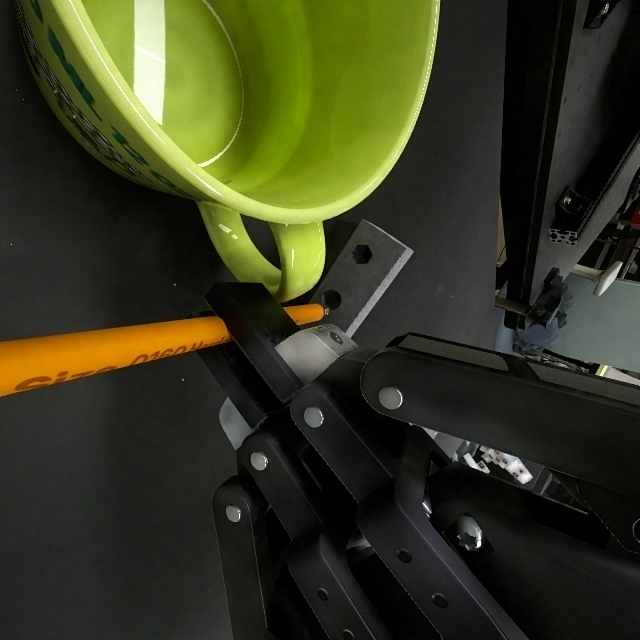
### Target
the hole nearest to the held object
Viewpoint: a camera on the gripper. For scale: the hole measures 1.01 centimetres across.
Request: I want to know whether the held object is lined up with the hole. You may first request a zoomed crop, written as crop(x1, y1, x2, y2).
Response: crop(260, 250, 360, 350)
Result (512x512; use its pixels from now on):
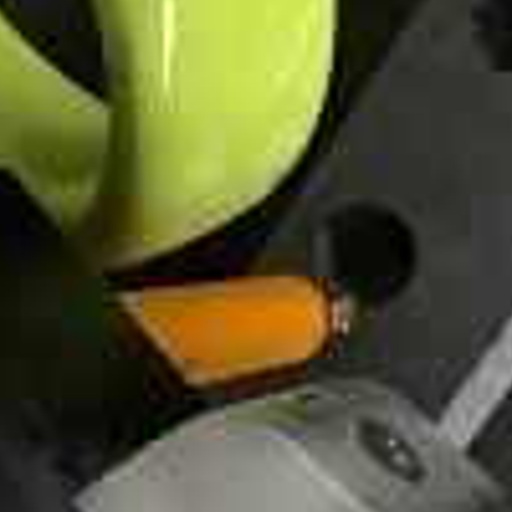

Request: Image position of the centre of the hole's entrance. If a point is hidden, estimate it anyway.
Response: (365,255)

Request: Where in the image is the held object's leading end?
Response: (337,308)

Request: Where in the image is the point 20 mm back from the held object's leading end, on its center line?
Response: (240,326)

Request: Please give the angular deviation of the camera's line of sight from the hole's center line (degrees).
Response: 20

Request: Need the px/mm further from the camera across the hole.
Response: 9.9

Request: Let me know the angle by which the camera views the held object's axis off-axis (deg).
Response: 25

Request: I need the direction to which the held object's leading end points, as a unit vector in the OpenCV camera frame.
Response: [0.43, -0.11, 0.90]

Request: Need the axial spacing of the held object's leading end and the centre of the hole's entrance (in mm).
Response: 2

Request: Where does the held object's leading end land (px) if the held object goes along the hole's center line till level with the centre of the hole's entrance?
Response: (346,304)

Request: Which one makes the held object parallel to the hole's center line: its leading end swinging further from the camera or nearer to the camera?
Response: Further

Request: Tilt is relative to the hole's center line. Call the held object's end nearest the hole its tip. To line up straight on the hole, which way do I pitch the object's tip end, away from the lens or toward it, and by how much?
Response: Away from the lens, 3°

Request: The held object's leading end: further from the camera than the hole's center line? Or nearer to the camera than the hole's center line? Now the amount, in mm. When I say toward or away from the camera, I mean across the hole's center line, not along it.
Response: 4 mm further

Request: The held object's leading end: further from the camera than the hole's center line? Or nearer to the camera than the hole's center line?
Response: Further

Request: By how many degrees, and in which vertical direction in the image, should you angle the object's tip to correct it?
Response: 5° up

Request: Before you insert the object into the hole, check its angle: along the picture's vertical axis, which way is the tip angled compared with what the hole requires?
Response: Down

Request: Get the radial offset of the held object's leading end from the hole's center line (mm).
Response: 5
